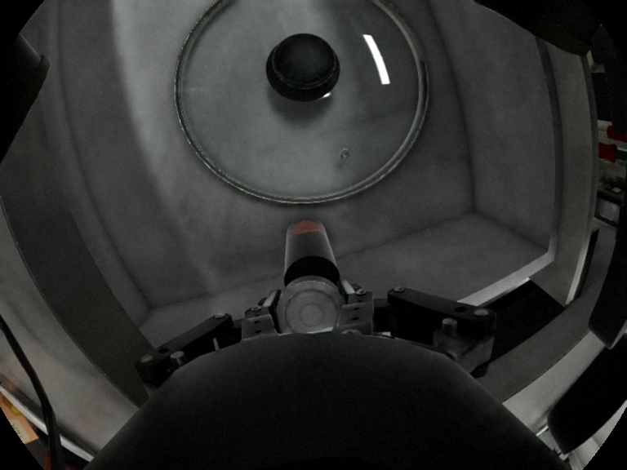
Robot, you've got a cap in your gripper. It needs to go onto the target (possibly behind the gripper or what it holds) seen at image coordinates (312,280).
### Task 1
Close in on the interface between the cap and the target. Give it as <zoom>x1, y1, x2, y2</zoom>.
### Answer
<zoom>230, 240, 370, 380</zoom>
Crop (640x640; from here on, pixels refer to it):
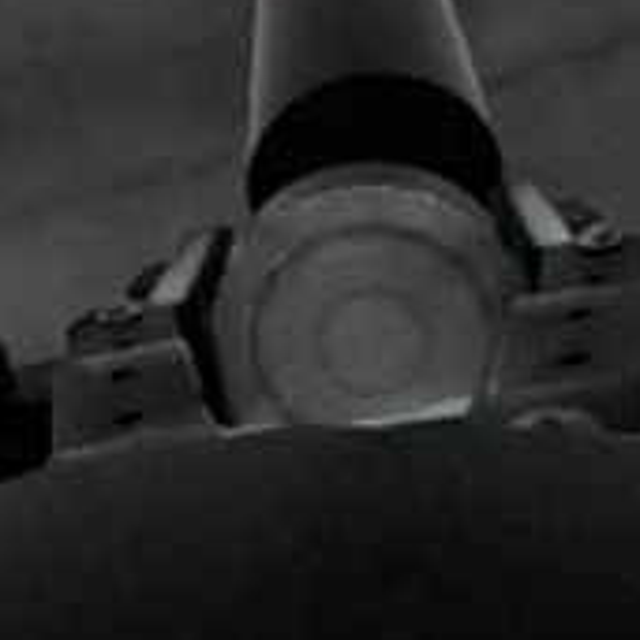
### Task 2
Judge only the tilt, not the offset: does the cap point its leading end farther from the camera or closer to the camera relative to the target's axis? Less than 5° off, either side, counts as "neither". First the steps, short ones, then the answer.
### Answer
Leading end at (371, 307)
10 mm back along its center line: (372, 335)
If it were straight, that would be at (377, 356)
The difference has a component of 18.7 px closer to the camera
At about 5.89 px/mm, that's 18.7 / 5.89 = 3.2 mm
Its back end leans asin(3.2 / 10) = 19° that way, so its leading end points farther from the camera
Final answer: farther
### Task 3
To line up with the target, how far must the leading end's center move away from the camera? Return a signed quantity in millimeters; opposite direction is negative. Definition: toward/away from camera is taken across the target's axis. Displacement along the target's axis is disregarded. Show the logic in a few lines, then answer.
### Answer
Leading end at (371, 307), target at (375, 186)
Gap along the axis ≈ 29.4 mm
Pushed straight on, it lands at (358, 189)
Its miss has a component of 0.7 px farther from the camera
Scale that way ≈ 5.34 px/mm
Offset = 0.7 / 5.34 = 0.1 mm
Final answer: -0.1
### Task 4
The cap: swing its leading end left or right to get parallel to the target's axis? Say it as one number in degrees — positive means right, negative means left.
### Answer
-1
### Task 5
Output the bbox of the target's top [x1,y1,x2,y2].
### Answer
[246, 72, 502, 287]
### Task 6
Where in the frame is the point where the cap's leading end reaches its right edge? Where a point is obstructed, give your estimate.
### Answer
(521, 288)
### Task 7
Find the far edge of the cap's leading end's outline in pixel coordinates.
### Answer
(387, 438)
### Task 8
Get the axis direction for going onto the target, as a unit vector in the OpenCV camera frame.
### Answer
[-0.08, -0.38, 0.92]
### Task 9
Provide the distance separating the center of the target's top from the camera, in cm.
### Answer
17.6 cm
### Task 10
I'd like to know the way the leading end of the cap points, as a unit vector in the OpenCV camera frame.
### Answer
[-0.02, -0.07, 1.00]
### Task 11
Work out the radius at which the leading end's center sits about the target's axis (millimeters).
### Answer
2.7
